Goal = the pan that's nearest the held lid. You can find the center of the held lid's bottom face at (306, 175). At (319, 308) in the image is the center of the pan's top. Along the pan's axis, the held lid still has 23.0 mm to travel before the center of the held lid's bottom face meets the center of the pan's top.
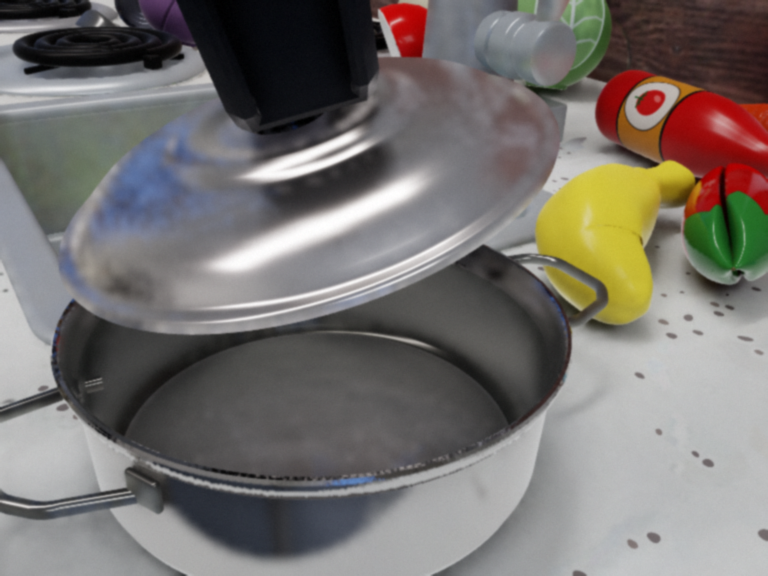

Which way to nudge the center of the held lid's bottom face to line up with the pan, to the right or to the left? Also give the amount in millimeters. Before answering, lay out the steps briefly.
Bottom at (306, 175), pan at (319, 308)
Gap along the axis ≈ 23.0 mm
Pushed straight on, it lands at (308, 279)
Its miss has a component of 10.0 px to the left
Scale that way ≈ 4.9 px/mm
Offset = 10.0 / 4.9 = 2.0 mm
Answer: 2.0 mm right

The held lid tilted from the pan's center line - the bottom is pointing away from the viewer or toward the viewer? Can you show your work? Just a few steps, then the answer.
Bottom at (306, 175)
10 mm back along its center line: (291, 129)
If it were straight, that would be at (305, 126)
The difference has a component of 1.4 px toward the viewer
At about 1.49 px/mm, that's 1.4 / 1.49 = 0.9 mm
Its rear end leans asin(0.9 / 10) = 5° that way, so its bottom points away from the viewer
Answer: Away

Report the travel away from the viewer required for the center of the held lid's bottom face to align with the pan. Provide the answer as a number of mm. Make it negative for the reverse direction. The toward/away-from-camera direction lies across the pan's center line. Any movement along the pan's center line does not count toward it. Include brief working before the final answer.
Bottom at (306, 175), pan at (319, 308)
Gap along the axis ≈ 23.0 mm
Pushed straight on, it lands at (308, 279)
Its miss has a component of 29.0 px away from the viewer
Scale that way ≈ 2.33 px/mm
Offset = 29.0 / 2.33 = 12.4 mm
Answer: -12.4

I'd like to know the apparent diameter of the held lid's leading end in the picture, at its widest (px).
517

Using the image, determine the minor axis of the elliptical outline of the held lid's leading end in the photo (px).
222

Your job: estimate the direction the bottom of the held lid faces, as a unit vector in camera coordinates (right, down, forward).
[0.22, 0.80, 0.56]

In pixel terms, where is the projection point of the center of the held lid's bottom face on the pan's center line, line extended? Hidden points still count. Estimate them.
(317, 199)
